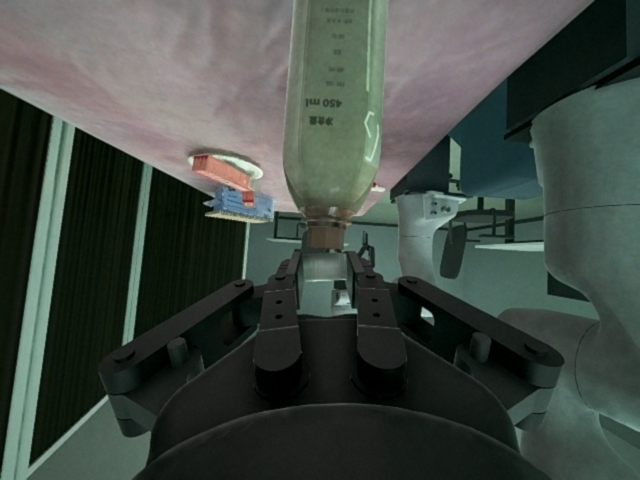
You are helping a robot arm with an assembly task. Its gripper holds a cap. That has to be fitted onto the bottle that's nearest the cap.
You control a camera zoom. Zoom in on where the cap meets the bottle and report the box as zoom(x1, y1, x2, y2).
zoom(280, 210, 380, 310)
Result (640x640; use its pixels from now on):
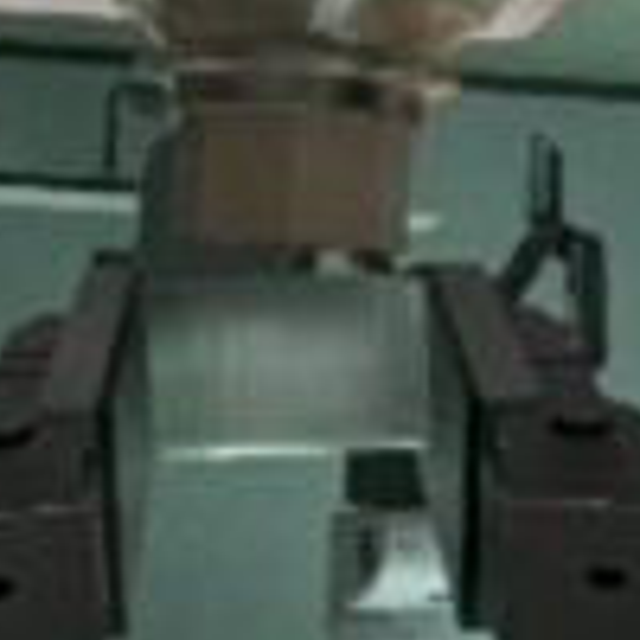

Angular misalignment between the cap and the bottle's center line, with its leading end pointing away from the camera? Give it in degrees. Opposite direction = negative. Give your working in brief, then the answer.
If it were straight, the cap would be seen about 90° from end-on
It's seen about 84° from end-on
Its rear end leans 90 - 84 = 6° closer to the camera, so its leading end points farther from the camera
So: 6

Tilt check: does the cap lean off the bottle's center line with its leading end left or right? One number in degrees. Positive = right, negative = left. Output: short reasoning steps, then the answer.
Leading end at (285, 290)
10 mm back along its center line: (290, 388)
If it were straight, that would be at (279, 388)
The difference has a component of 10.9 px right
At about 9.78 px/mm, that's 10.9 / 9.78 = 1.1 mm
Its rear end leans asin(1.1 / 10) = 6° that way, so its leading end points left
So: -6

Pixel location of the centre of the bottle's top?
(288, 246)

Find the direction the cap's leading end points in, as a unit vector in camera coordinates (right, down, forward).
[-0.04, -0.98, 0.18]

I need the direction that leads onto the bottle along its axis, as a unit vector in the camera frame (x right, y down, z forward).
[0.07, -1.00, 0.06]

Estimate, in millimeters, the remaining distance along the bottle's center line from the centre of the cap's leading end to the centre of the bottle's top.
4.4 mm

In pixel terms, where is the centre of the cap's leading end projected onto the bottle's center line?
(285, 291)

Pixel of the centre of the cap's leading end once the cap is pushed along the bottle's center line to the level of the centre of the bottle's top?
(288, 247)

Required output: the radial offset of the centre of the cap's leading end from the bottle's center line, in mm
5.3 mm
